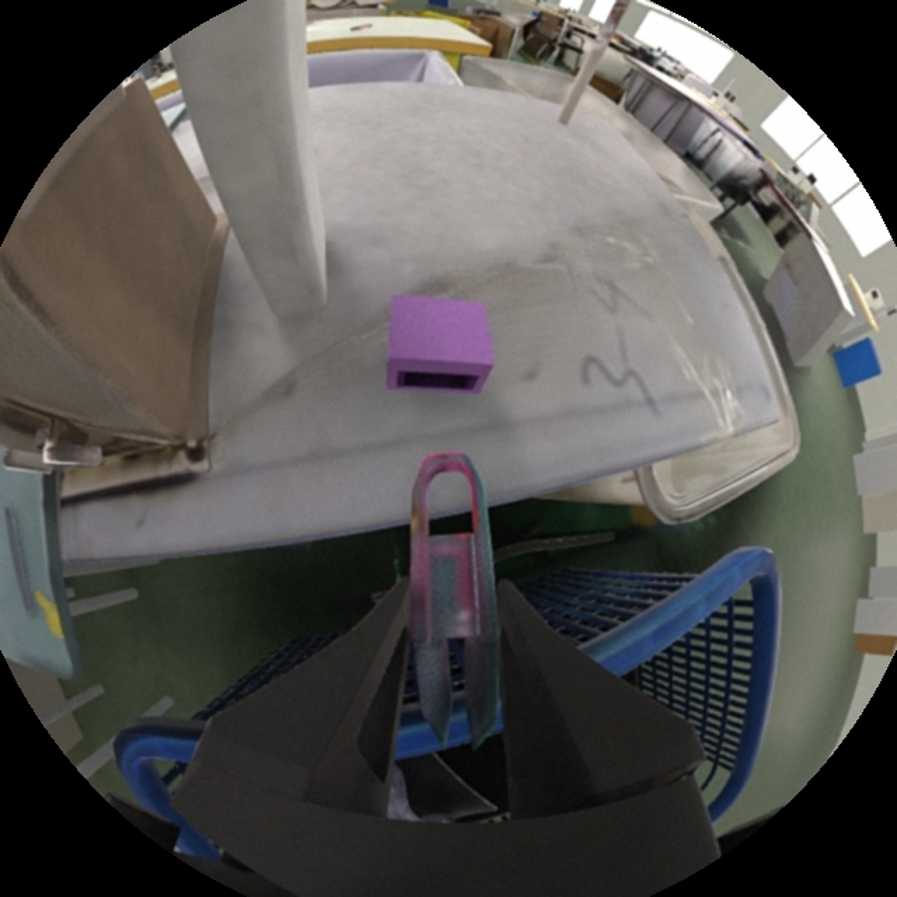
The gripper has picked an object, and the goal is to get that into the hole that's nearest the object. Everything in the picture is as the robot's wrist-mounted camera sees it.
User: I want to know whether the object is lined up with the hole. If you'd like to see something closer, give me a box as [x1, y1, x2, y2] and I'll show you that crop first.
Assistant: [240, 280, 650, 690]
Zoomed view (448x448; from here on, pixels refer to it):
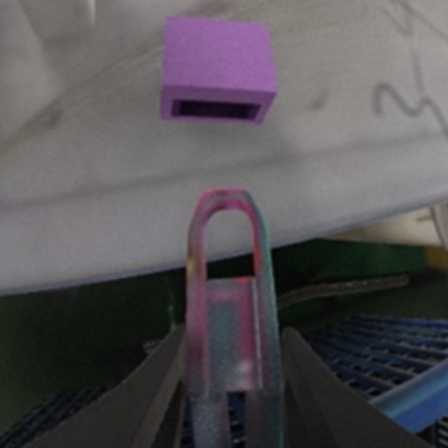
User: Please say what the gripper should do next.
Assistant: Tilt the object's rear end 8° away from the camera, pivoting on its leading end. Twist it 18° clockwise, as seen from its rear end. Shift the object 2 mm left. Then guide it straight in.
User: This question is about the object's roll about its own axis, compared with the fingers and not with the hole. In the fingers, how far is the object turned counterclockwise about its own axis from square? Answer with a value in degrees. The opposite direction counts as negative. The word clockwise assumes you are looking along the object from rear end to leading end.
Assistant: 7
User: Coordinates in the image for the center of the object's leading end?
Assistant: (226, 193)
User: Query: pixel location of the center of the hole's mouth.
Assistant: (215, 109)
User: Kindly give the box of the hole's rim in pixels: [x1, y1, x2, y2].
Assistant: [178, 100, 253, 118]
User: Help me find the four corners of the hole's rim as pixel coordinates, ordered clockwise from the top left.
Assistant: (180, 100), (253, 105), (248, 118), (178, 115)
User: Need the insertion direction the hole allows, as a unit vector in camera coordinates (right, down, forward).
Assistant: [-0.06, -0.92, 0.39]
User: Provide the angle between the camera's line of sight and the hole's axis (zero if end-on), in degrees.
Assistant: 56
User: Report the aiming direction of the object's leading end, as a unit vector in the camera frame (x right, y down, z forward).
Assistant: [-0.04, -0.86, 0.51]
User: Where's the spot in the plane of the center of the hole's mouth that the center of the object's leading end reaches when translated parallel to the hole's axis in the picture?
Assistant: (221, 110)
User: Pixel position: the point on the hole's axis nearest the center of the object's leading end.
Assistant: (219, 193)
